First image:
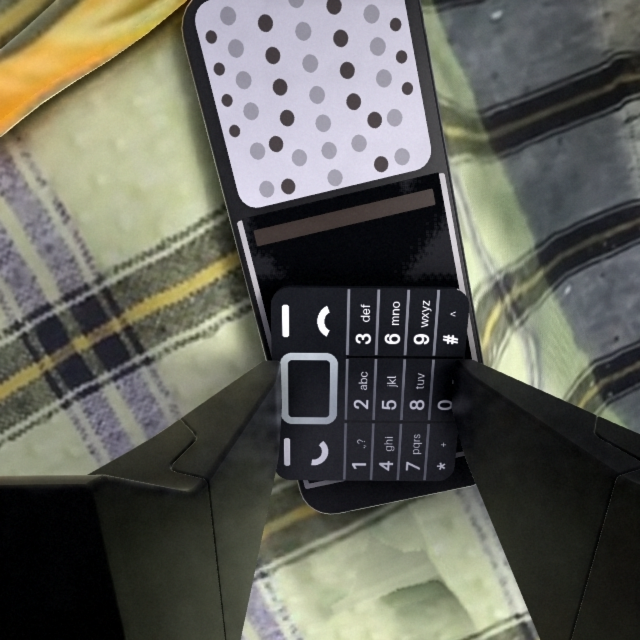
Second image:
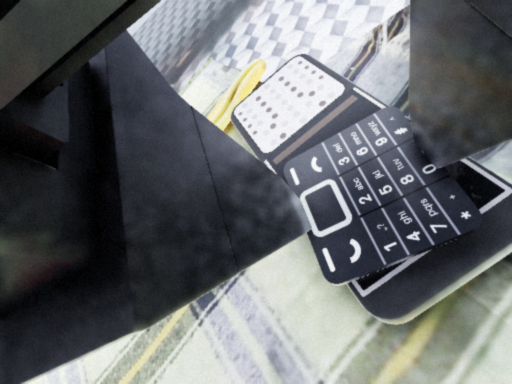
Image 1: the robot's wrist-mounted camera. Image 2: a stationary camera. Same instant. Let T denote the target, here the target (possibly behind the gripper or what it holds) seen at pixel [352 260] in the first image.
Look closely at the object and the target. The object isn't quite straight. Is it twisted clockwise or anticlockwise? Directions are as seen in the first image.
clockwise
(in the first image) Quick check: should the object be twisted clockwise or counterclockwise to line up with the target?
counterclockwise
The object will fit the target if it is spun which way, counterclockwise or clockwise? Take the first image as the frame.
counterclockwise
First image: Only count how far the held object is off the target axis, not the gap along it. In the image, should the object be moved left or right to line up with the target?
Left
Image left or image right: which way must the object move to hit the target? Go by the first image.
Image left
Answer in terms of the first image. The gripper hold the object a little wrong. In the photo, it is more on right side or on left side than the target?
Right side
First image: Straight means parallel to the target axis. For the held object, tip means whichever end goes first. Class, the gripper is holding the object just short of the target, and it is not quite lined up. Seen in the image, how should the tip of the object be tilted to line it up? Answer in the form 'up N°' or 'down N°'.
down 5°
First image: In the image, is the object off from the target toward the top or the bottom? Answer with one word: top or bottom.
bottom
